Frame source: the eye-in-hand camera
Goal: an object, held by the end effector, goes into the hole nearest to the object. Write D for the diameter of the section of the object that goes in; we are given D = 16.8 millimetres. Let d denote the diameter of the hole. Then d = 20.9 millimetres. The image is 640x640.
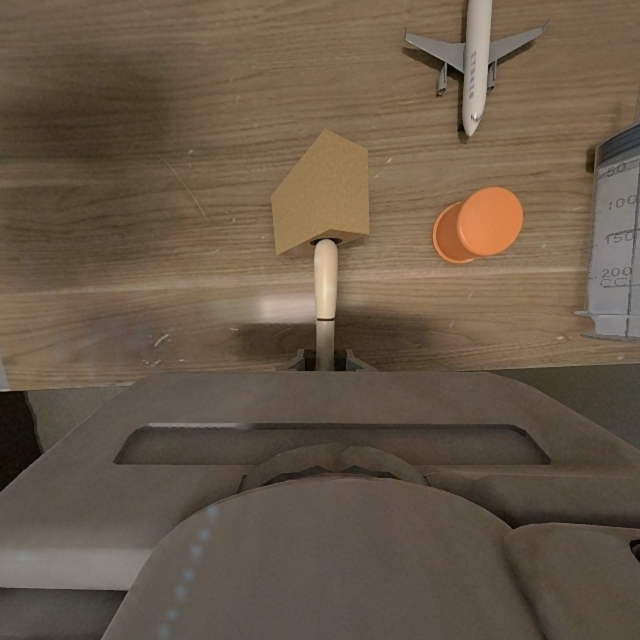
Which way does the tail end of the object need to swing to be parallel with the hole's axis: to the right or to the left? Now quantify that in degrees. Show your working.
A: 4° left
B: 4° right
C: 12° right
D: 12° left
Leading end at (326, 239)
50 mm back along its center line: (325, 311)
If it were straight, that would be at (330, 311)
The difference has a component of 4.6 px to the left
At about 1.36 px/mm, that's 4.6 / 1.36 = 3.4 mm
Its tail end leans asin(3.4 / 50) = 4° that way, so its leading end points to the right
So: B
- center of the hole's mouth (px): (326, 242)
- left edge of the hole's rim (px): (312, 243)
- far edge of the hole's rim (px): (326, 245)
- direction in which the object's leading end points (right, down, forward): [0.01, -0.99, -0.17]
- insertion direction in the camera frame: [-0.06, -0.99, -0.15]
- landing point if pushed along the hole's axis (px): (326, 237)
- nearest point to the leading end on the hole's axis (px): (326, 244)
